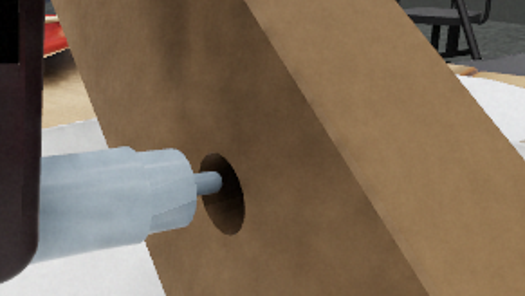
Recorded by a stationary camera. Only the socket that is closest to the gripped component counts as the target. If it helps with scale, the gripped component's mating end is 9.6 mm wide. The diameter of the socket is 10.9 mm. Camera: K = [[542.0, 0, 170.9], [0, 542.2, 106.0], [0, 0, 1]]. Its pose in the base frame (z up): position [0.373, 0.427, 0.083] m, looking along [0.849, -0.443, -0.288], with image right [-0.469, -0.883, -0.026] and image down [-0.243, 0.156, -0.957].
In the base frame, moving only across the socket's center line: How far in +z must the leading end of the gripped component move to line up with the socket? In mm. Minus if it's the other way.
-2
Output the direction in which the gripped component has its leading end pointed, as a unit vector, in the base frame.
[0.02, -0.99, -0.10]
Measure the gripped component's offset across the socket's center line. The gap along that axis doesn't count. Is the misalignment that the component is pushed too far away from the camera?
No
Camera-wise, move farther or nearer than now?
Farther
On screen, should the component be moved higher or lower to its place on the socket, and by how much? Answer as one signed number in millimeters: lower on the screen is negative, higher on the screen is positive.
-2 mm
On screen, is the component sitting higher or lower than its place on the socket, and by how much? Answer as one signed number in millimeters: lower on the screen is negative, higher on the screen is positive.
+2 mm
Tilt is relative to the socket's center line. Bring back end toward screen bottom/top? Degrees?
Toward screen bottom, 5°
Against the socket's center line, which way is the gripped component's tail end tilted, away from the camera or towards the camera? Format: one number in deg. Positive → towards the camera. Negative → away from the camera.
4
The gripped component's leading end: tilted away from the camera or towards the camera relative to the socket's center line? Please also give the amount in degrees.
away, 4°
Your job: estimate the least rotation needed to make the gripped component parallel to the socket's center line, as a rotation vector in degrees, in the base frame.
[-6, 0, -1]
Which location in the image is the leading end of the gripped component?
(220, 180)
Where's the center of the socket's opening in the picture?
(220, 193)
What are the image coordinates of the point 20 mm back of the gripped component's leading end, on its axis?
(71, 203)
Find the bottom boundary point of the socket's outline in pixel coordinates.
(231, 235)
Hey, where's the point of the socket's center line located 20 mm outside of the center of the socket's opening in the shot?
(73, 233)
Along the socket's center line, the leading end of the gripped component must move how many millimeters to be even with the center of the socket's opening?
0 mm
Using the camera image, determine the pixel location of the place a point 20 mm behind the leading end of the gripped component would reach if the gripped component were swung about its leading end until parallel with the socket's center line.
(70, 219)
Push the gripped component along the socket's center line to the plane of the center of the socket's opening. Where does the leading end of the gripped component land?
(222, 180)
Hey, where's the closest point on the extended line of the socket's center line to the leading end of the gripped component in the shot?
(218, 194)
